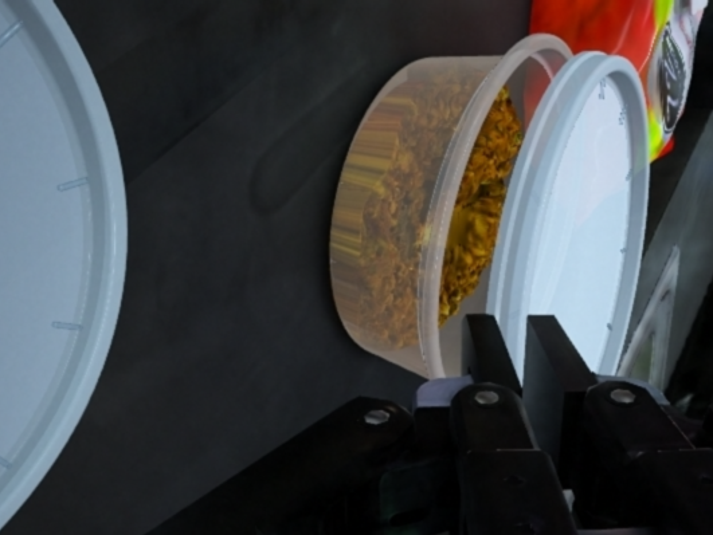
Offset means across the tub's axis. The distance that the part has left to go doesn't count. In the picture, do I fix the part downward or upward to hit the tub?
Fix it upward in the picture.
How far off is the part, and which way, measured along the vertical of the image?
7.8 mm toward the bottom
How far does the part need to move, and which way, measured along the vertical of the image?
7.8 mm toward the top
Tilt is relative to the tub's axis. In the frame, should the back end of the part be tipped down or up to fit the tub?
down
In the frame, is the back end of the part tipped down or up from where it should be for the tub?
up
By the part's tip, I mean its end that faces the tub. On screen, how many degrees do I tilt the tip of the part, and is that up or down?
5°, up
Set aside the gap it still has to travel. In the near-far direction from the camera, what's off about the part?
It's too near the camera.
